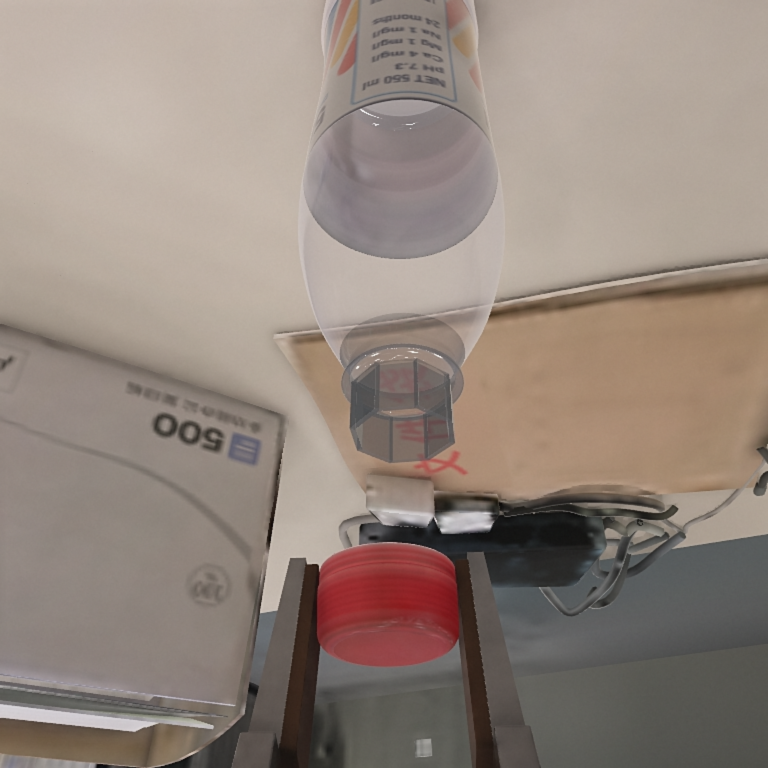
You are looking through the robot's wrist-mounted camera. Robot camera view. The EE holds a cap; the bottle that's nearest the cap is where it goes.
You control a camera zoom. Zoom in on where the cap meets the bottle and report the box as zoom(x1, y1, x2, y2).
zoom(160, 328, 600, 768)
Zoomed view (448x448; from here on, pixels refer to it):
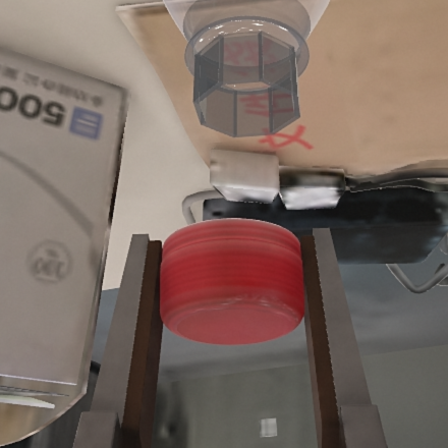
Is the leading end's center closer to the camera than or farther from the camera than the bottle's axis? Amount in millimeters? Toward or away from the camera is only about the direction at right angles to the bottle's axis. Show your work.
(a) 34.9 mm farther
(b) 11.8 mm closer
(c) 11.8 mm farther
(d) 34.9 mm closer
Leading end at x=231, y=247, bottle at x=247, y=109
Gap along the axis ≈ 30.3 mm
Pushed straight on, it lands at x=232, y=134
Its miss has a component of 25.2 px farther from the camera
Scale that way ≈ 2.14 px/mm
Offset = 25.2 / 2.14 = 11.8 mm
Answer: c
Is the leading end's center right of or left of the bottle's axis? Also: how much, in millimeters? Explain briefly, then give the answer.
Leading end at x=231, y=247, bottle at x=247, y=109
Gap along the axis ≈ 30.3 mm
Pushed straight on, it lands at x=232, y=134
Its miss has a component of 15.4 px left
Scale that way ≈ 3.99 px/mm
Offset = 15.4 / 3.99 = 3.9 mm
Answer: Left, 3.9 mm
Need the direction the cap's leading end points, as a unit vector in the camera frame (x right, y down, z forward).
[-0.01, -0.79, 0.61]
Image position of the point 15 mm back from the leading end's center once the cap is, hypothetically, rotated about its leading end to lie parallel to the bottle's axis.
x=231, y=312
